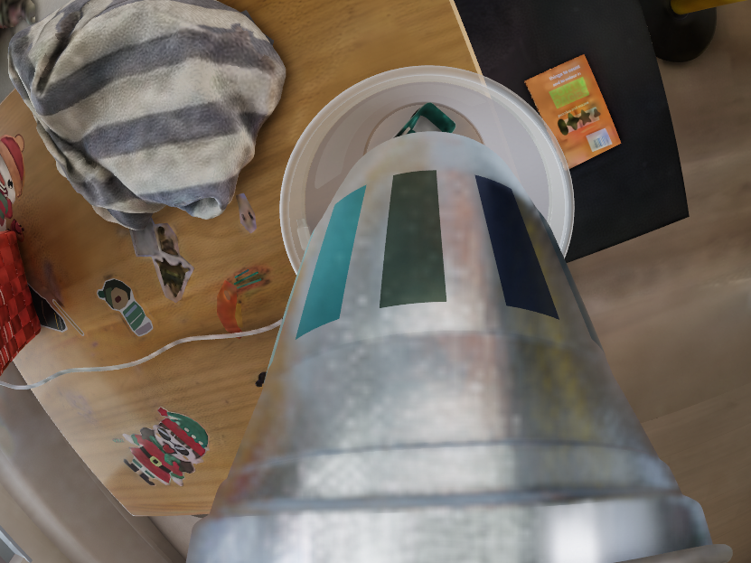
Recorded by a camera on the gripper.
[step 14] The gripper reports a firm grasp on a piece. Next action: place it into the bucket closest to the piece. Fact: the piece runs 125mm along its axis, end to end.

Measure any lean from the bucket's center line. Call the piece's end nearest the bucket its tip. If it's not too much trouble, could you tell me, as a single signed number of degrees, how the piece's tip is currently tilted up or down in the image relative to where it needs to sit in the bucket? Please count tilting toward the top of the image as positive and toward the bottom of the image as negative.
+20°
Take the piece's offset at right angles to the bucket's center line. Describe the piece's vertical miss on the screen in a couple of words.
Too far up
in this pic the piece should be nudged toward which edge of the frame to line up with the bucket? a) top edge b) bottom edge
b
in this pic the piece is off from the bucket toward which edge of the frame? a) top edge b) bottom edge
a
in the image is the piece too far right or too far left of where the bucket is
too far right
